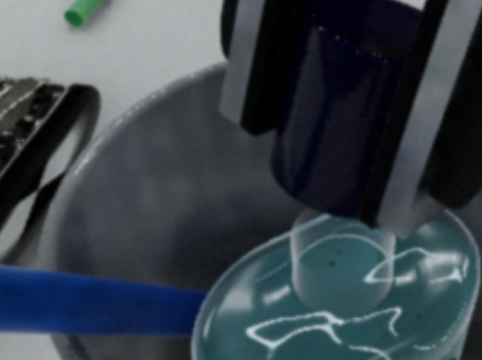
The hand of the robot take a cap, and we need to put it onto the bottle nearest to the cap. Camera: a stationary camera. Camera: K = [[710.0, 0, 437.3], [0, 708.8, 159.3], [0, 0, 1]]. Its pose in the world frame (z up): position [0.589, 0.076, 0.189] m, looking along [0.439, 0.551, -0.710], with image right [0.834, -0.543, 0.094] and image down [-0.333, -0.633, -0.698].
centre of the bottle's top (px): (341, 273)
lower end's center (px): (340, 175)
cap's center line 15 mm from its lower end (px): (366, 93)
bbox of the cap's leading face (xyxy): [268, 134, 408, 221]
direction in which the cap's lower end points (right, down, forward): [-0.32, 0.81, 0.50]
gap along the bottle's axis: 9.5 mm
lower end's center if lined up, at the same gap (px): (341, 235)
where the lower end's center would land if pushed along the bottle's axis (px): (340, 213)
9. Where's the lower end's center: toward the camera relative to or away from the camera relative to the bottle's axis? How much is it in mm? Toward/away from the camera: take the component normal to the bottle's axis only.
12.0 mm away
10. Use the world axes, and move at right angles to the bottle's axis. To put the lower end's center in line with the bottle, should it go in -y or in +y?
-y
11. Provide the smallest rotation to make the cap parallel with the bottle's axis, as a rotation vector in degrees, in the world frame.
[4, -18, 0]
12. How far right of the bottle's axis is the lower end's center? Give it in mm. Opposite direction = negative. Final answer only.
0.0
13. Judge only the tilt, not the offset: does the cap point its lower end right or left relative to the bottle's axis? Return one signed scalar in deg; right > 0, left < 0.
-14.5
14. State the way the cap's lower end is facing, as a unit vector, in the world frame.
[-0.32, -0.06, -0.95]
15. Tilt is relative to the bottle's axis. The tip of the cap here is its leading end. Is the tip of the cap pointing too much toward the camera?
Yes
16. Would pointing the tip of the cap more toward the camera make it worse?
Yes
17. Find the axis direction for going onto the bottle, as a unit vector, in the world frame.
[0.00, 0.00, -1.00]
